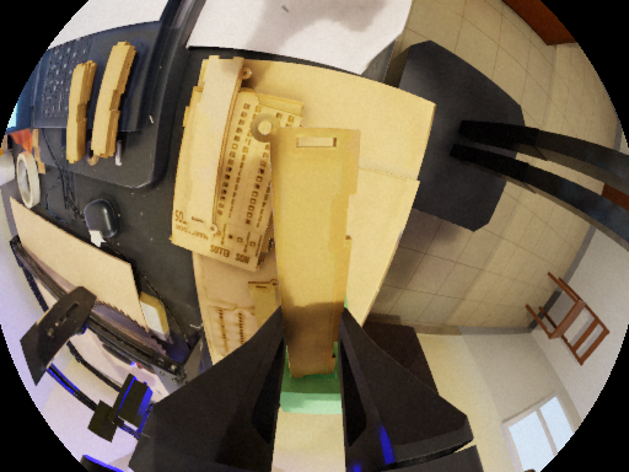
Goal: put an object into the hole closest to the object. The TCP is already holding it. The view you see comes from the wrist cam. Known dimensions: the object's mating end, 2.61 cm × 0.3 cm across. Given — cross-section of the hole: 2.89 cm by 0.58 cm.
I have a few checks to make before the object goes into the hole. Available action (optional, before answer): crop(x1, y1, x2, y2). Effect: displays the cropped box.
crop(230, 230, 390, 390)
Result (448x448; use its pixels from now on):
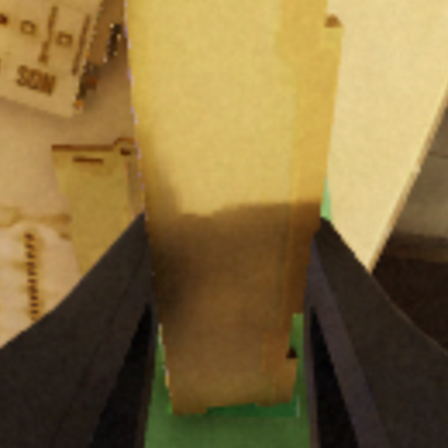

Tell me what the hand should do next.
Roll the object 10° clockwise, as seen from its rear end. Then slide it straight in.

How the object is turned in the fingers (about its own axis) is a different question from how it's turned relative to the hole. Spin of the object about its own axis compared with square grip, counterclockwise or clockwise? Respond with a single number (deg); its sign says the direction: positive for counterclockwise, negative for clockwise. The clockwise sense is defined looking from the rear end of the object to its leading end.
+9
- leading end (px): (230, 404)
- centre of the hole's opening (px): (233, 404)
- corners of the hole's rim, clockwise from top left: (169, 390), (299, 394), (300, 416), (166, 412)
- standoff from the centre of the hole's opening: 0.7 mm
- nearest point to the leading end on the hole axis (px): (233, 403)
